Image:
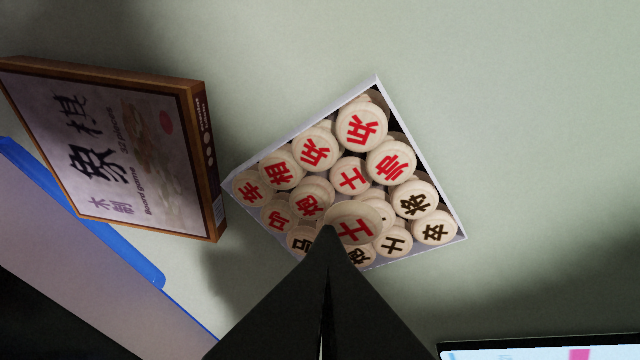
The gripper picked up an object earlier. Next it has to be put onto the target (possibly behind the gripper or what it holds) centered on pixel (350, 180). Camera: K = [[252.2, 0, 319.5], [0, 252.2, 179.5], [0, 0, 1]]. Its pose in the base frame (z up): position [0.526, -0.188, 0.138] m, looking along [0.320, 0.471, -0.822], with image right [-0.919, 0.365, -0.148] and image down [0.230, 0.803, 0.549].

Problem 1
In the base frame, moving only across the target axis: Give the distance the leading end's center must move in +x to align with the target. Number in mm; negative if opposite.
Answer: 4.2

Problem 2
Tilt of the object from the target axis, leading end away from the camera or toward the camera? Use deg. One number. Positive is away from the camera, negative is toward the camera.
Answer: -8

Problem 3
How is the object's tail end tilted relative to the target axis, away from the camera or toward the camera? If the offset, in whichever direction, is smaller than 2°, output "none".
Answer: Away

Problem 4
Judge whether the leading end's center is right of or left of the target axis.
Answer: Right

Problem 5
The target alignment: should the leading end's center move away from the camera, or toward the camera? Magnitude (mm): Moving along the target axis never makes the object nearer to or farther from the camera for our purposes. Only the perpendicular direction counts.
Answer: 4.6 mm away

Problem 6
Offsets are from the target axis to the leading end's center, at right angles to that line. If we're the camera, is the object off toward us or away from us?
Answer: toward us

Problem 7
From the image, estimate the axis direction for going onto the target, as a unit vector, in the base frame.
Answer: [0.00, 0.00, -1.00]

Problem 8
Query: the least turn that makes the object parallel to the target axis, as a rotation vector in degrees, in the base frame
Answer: [7, -2, 0]

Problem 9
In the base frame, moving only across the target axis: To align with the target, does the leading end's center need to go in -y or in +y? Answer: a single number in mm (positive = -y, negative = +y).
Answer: -3.3
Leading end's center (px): [353, 217]
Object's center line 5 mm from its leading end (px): [352, 225]
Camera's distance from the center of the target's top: 15.4 cm
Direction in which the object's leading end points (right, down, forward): [0.14, -0.66, 0.74]
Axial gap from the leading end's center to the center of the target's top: 38.3 mm
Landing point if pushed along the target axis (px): [355, 173]
